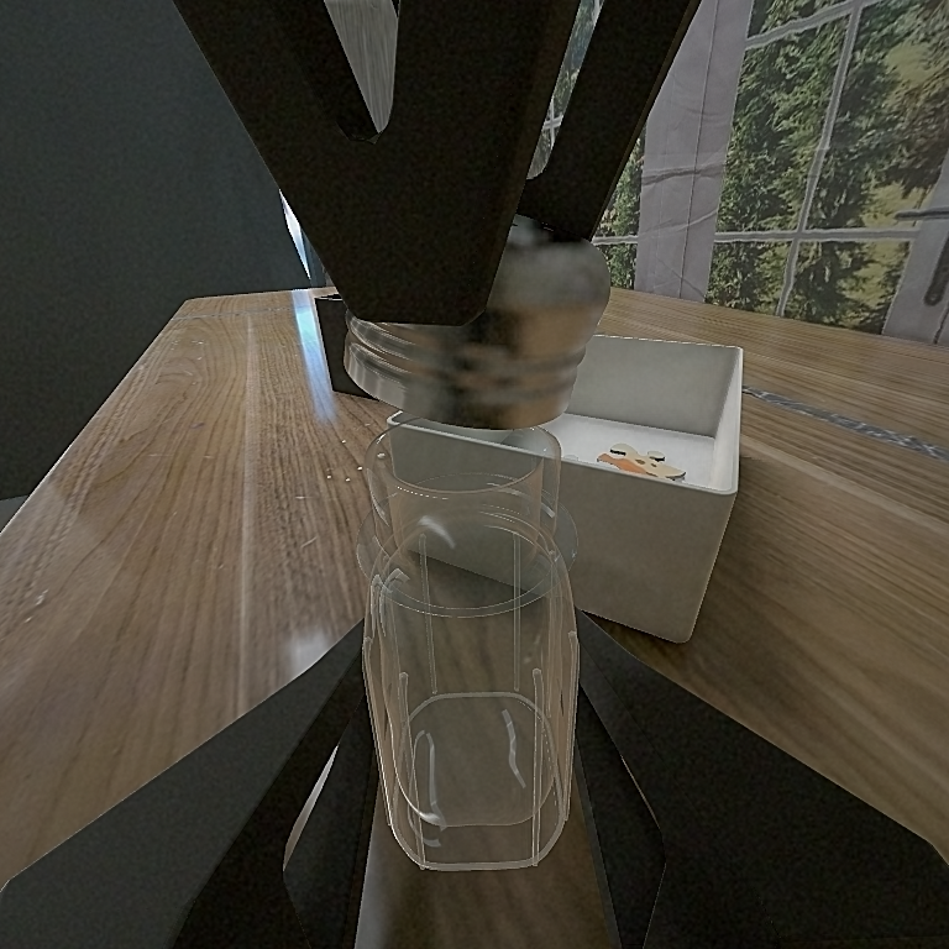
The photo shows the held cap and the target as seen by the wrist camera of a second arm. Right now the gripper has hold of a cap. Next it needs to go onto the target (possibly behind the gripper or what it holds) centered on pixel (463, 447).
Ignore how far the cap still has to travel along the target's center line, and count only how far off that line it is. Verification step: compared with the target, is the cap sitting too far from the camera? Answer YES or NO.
YES

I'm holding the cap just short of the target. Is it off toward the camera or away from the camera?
It's off away from the camera.

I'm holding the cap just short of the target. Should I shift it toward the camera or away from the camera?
I should shift it toward the camera.

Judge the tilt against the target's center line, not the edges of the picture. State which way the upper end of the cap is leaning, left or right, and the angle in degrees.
Right, 12 degrees

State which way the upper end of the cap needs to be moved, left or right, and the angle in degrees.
Left, 12 degrees

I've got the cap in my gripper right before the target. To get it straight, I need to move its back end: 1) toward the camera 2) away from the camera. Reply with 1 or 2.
2
